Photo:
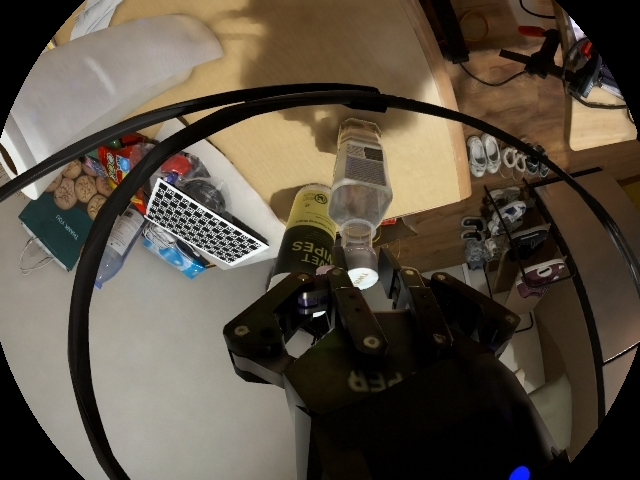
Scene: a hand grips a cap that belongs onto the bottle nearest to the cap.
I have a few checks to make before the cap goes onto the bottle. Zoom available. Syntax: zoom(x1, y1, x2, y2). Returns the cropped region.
zoom(310, 200, 410, 300)
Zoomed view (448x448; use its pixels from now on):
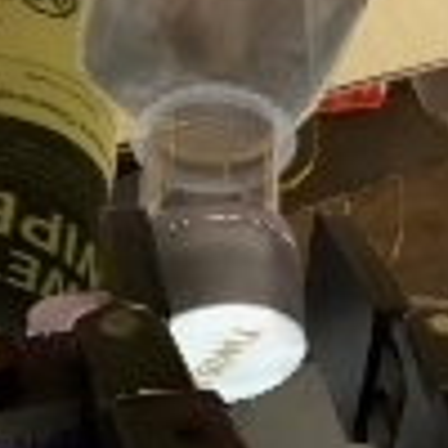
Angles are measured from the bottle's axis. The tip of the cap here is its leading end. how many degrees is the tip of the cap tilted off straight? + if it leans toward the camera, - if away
-4.9°
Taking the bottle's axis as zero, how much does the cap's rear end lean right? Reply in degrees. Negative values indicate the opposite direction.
8.7
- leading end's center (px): (208, 259)
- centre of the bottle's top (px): (209, 225)
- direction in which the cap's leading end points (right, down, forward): [-0.01, -0.71, 0.70]
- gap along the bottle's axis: 0.0077 m
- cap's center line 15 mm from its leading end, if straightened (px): (203, 330)
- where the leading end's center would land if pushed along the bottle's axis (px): (209, 224)
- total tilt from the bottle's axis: 10.0°
